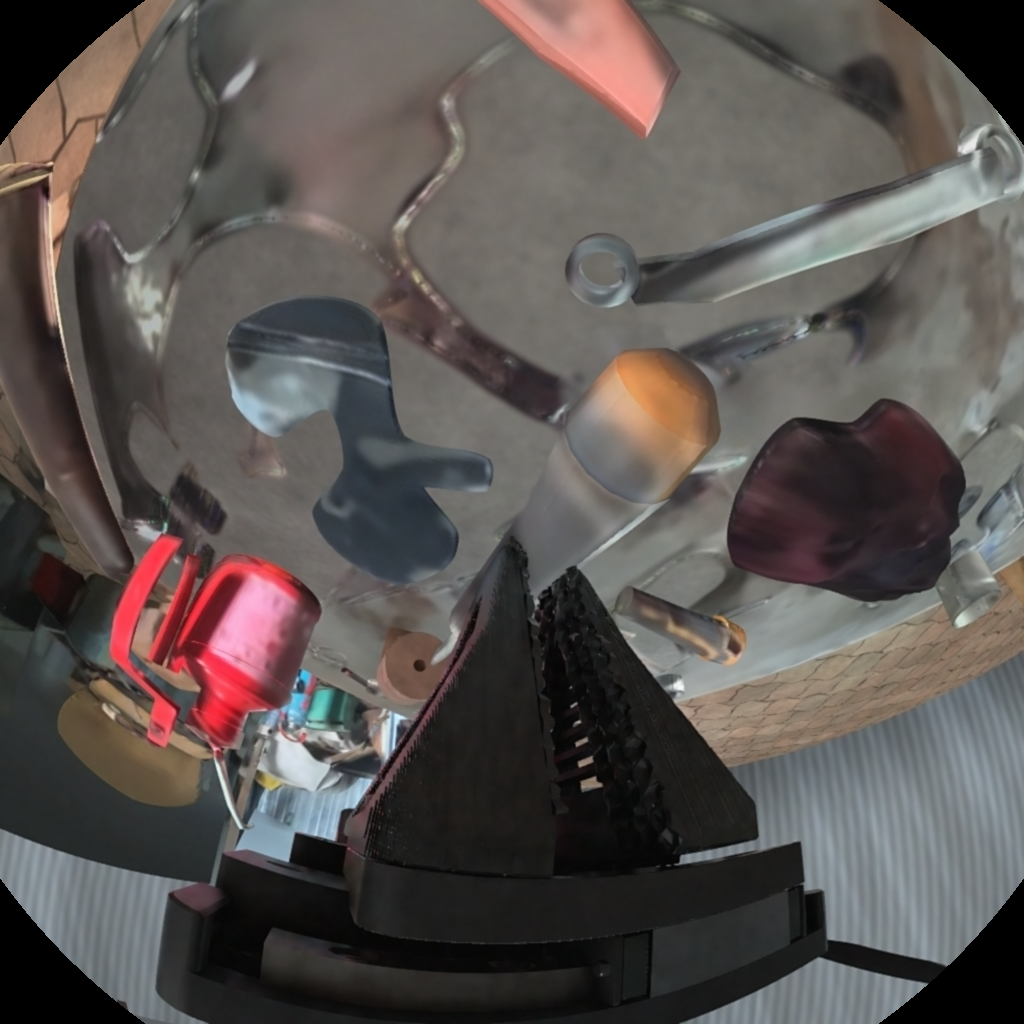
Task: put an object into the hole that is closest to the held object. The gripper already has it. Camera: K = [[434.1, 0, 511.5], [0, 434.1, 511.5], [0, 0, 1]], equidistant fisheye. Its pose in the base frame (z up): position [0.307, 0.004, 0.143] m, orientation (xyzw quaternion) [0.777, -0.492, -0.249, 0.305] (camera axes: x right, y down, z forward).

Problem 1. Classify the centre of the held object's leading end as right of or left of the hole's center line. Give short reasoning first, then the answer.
Leading end at (432, 663), hole at (419, 665)
Gap along the axis ≈ 19.1 mm
Pushed straight in, it lands at (426, 667)
Its miss has a component of 6.5 px right
Scale that way ≈ 1.7 px/mm
Offset = 6.5 / 1.7 = 3.8 mm
So: right
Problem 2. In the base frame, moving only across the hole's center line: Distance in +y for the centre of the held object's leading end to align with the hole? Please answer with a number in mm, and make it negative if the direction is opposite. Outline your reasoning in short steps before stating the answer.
Move right ≈ -3.8 mm, along [0.03, -0.98, -0.17]
Move down in the image ≈ -0.8 mm, along [-0.19, -0.18, 0.97]
y: -3.8 × -0.98 + -0.8 × -0.18 = 3.9 mm
So: +3.9
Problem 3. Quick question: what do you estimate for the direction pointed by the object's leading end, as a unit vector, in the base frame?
[-0.99, 0.00, -0.12]
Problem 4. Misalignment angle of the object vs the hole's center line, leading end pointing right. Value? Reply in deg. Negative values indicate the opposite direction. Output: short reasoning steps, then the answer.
Leading end at (432, 663)
50 mm back along its center line: (457, 638)
If it were straight, that would be at (455, 646)
The difference has a component of 1.1 px right
At about 2.23 px/mm, that's 1.1 / 2.23 = 0.5 mm
Its tail end leans asin(0.5 / 50) = 1° that way, so its leading end points left
So: -1
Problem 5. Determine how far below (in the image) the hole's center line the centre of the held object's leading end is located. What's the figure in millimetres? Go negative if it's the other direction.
+0.8
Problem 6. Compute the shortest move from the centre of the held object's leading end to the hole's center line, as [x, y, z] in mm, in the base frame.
[0.0, 3.9, -0.1]
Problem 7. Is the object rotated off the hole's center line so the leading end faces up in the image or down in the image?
down
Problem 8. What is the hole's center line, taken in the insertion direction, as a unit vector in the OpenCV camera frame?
[-0.37, 0.46, 0.81]
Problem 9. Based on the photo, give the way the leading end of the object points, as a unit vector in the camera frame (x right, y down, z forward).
[-0.37, 0.52, 0.76]
